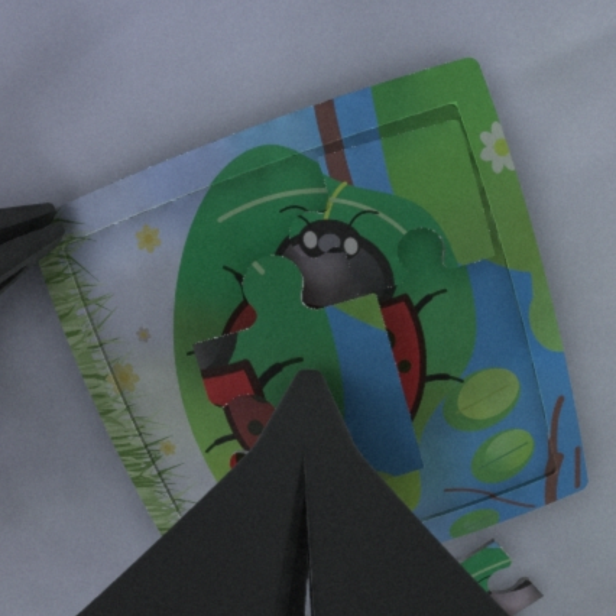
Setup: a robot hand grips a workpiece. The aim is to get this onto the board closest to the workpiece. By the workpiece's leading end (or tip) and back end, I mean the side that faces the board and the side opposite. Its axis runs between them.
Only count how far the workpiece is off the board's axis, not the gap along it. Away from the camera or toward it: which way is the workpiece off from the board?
toward
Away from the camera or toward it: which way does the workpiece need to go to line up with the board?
away
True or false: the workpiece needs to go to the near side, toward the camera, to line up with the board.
False
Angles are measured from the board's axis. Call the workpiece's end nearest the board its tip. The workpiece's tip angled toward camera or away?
away
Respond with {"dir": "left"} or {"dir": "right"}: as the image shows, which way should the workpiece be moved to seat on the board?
{"dir": "right"}
